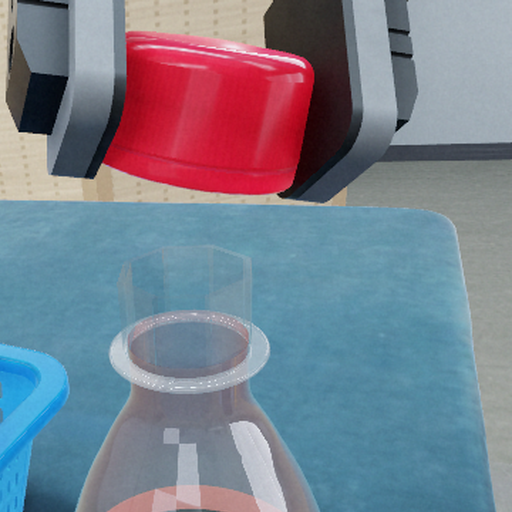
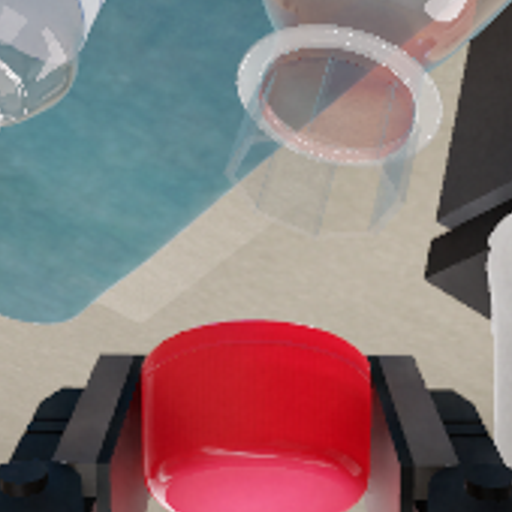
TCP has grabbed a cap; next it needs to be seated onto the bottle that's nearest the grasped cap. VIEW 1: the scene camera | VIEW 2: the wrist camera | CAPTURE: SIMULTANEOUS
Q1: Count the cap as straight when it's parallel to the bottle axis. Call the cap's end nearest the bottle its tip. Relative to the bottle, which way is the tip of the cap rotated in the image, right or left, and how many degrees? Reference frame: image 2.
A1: Left, 15 degrees
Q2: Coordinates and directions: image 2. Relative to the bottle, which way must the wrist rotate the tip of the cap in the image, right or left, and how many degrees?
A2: Right, 15 degrees
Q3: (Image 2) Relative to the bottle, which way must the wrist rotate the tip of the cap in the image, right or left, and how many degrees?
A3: Right, 15 degrees
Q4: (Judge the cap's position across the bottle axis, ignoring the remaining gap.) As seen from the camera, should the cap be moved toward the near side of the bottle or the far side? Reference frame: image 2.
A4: near
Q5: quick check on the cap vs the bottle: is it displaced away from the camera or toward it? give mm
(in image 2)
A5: away from the camera, 13.1 mm
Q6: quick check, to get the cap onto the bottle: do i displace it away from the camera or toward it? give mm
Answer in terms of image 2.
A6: toward the camera, 13.1 mm
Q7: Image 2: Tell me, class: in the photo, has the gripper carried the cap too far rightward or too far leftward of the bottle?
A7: It has carried it too far leftward.
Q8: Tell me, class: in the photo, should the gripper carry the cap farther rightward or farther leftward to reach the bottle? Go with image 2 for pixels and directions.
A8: It should carry it farther rightward.
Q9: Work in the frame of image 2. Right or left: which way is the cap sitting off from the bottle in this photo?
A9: left
